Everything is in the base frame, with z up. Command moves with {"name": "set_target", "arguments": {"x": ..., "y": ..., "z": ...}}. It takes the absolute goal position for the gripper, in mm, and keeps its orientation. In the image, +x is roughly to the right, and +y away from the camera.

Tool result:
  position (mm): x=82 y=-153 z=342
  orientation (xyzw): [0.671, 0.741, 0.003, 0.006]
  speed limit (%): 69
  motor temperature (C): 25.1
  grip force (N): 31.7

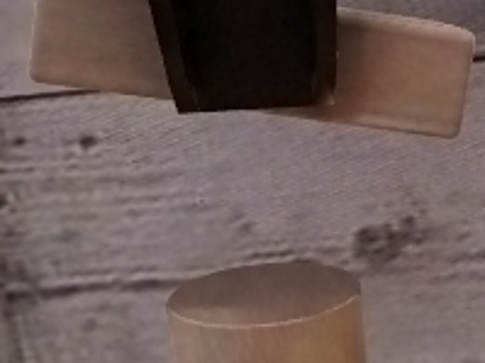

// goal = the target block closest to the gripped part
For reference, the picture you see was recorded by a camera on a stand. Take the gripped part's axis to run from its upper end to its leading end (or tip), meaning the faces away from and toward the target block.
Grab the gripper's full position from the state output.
x=82 y=-153 z=342
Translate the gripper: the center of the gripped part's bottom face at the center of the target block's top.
{"name": "set_target", "arguments": {"x": 83, "y": -162, "z": 315}}
